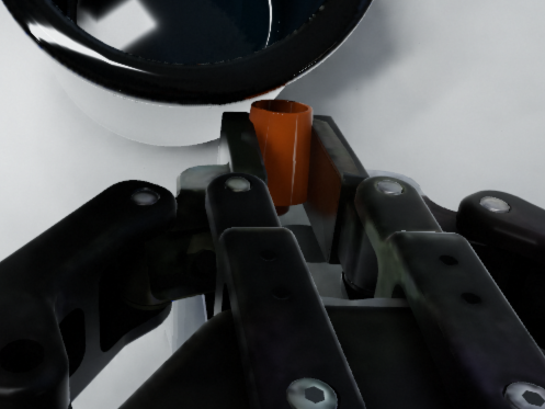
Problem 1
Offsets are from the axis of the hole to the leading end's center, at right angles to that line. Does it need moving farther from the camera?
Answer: No.
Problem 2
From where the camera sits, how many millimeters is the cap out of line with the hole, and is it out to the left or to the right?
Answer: 9.5 mm, to the left
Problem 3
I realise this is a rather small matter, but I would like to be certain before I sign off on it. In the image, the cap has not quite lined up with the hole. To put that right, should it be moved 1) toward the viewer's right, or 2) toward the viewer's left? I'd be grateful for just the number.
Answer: 1
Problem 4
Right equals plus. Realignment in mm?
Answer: 9.5 mm
